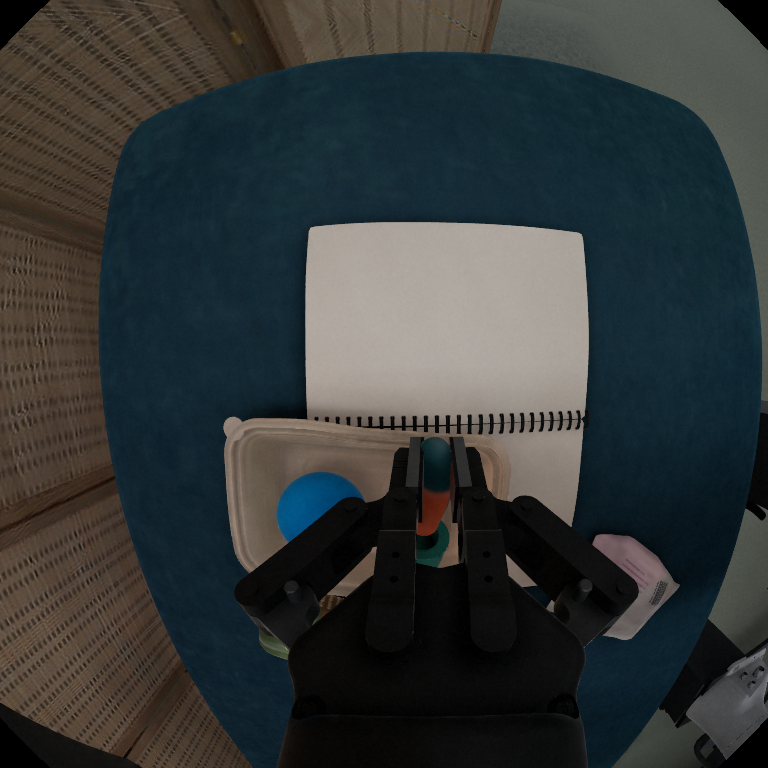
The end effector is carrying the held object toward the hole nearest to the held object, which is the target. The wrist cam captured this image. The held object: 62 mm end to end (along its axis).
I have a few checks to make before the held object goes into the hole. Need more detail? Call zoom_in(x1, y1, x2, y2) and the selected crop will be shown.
zoom_in(350, 410, 510, 570)
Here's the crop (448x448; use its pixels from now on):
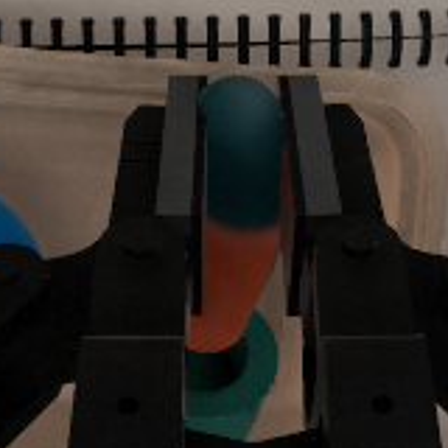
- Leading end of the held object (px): (200, 314)
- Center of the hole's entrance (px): (200, 349)
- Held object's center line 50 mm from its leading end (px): (252, 141)
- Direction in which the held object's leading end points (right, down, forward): [-0.10, 0.84, 0.53]
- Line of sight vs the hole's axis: 31 degrees
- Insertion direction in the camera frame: [-0.07, 0.81, 0.58]
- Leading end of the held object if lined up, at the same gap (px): (212, 310)
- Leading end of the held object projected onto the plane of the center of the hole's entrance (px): (189, 353)
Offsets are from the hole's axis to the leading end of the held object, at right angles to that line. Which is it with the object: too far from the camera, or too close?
Too close to the camera, 1.7 mm.
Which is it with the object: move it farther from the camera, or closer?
Move it farther from the camera, 1.7 mm.
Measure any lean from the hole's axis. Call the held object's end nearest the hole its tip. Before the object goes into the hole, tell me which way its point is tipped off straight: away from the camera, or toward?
Toward
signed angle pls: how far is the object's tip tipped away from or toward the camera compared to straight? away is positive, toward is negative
-4°
